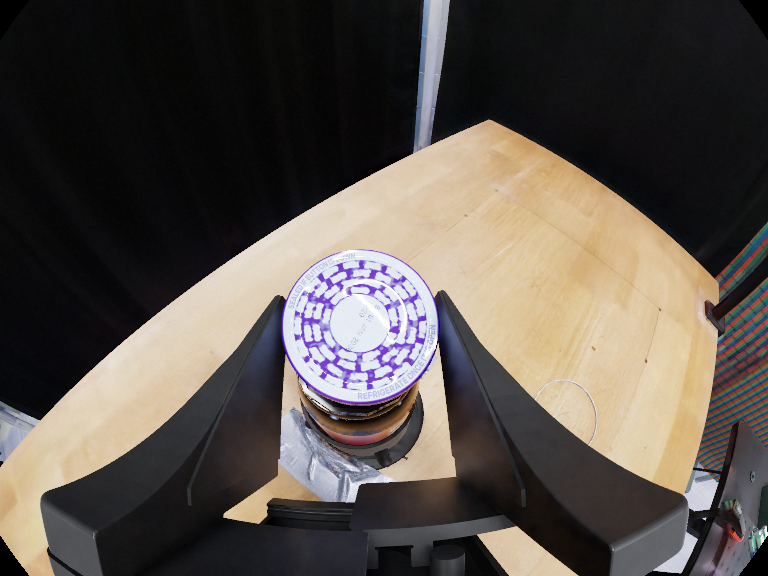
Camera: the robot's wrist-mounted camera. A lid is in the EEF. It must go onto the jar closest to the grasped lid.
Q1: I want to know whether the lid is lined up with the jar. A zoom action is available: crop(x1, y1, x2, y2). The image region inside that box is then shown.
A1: crop(250, 250, 490, 490)
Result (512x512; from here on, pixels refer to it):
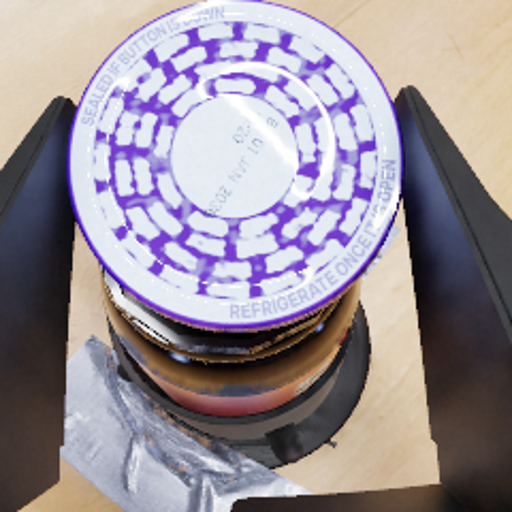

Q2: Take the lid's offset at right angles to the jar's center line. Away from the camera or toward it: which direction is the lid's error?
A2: Away from the camera.

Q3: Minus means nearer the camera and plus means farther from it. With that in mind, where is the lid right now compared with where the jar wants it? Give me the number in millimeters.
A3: +3 mm

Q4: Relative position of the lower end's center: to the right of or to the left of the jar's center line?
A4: right

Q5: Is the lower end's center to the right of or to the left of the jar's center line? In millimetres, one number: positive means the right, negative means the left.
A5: +4

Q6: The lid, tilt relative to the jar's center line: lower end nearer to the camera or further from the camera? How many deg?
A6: 15° further

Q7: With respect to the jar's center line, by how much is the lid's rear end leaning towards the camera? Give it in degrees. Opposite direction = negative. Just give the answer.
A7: +15

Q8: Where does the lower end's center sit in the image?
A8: [235, 162]

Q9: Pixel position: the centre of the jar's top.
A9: [223, 218]

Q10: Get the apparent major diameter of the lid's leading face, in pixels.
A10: 329

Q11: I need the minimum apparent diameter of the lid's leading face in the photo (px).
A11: 320

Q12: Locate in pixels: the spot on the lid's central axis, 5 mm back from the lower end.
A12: [234, 157]

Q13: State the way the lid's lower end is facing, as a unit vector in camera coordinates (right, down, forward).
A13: [-0.04, 0.32, 0.95]

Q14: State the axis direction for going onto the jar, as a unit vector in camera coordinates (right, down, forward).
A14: [-0.03, 0.56, 0.82]

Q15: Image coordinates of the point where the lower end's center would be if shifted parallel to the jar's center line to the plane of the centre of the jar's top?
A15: [238, 204]
